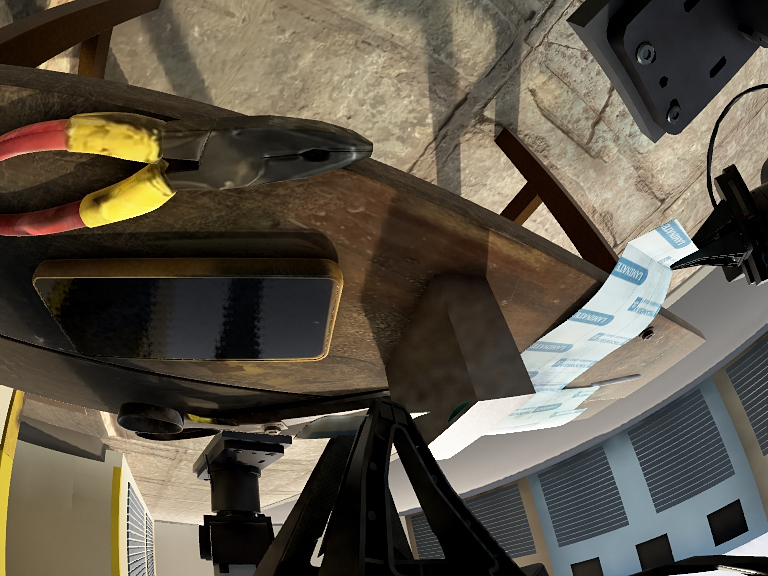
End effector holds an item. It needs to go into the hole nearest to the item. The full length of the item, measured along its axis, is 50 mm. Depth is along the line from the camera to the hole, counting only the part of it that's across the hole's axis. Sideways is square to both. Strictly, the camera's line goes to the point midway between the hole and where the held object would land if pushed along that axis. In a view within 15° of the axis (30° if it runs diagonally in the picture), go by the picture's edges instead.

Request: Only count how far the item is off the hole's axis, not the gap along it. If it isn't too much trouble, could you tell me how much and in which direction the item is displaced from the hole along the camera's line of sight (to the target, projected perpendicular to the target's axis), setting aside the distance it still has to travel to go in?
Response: 10 mm toward the camera
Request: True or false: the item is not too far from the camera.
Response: True
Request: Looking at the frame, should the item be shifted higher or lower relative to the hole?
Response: Higher
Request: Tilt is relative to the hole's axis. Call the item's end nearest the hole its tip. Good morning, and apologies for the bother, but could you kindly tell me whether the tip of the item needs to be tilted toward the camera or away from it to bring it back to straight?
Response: Toward
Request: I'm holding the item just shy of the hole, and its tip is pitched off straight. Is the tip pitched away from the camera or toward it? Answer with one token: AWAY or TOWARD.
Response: AWAY
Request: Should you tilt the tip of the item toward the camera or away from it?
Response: toward
